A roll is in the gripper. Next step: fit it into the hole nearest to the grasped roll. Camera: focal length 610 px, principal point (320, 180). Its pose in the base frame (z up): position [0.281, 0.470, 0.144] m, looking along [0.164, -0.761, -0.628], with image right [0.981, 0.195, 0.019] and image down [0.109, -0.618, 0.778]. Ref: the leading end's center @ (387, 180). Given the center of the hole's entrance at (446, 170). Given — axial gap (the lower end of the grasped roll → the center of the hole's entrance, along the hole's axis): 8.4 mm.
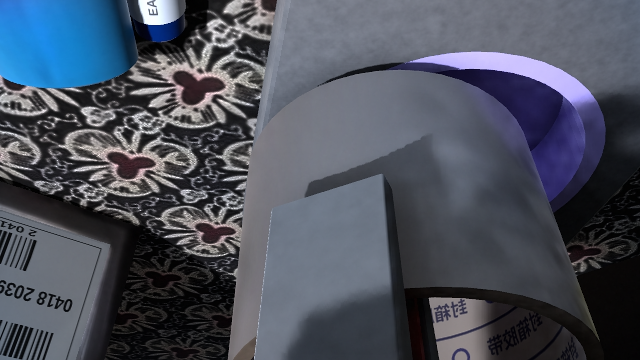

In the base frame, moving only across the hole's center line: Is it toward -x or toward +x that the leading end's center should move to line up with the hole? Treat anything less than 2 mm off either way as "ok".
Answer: +x

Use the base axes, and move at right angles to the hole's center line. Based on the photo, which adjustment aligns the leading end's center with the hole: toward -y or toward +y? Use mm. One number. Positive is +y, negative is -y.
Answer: -2

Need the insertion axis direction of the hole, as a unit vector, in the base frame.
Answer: [0.00, 0.00, -1.00]

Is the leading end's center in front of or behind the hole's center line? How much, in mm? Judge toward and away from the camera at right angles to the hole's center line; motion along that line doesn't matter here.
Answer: 10 mm in front

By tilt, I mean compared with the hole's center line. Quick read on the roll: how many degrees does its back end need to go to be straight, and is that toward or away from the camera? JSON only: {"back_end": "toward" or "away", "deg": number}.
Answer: {"back_end": "away", "deg": 4}

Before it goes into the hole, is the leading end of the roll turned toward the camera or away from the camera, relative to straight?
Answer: away

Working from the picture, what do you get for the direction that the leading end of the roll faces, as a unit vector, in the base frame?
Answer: [0.02, -0.06, -1.00]

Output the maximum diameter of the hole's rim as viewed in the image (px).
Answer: 275

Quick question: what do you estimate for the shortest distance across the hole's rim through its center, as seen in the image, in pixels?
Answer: 169

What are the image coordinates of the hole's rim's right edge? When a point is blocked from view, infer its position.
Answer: (584, 149)

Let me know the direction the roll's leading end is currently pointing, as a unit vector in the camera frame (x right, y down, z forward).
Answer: [-0.01, -0.74, 0.68]

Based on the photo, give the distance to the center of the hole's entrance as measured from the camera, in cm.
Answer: 18.8 cm

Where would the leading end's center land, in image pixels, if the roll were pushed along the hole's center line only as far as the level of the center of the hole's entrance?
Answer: (384, 158)

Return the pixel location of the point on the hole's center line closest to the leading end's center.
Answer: (450, 192)
